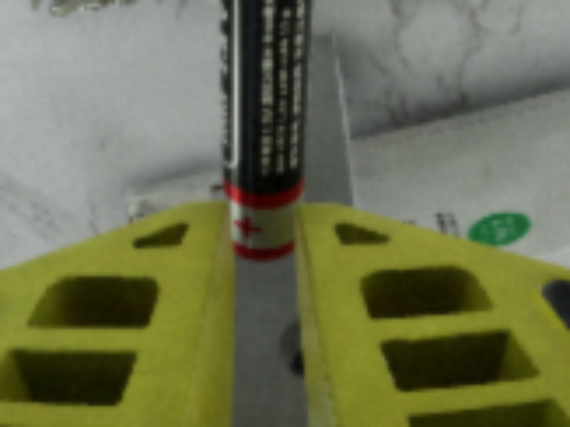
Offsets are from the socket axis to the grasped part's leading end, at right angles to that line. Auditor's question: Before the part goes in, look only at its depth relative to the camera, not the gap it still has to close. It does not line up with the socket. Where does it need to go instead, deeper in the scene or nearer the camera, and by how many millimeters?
Nearer the camera, 3.1 mm
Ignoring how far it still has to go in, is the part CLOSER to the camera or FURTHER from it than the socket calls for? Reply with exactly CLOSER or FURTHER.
FURTHER
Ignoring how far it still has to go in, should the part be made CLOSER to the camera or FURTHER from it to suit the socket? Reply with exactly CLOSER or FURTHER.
CLOSER
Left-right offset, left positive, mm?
1.5 mm
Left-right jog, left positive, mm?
-1.5 mm
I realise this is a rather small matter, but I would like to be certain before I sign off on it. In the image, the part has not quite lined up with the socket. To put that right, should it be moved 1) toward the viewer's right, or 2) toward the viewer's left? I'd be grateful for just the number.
1
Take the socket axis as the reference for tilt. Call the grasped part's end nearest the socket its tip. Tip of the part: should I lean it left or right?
Right.
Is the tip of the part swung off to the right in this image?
No.
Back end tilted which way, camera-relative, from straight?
Away from the camera.
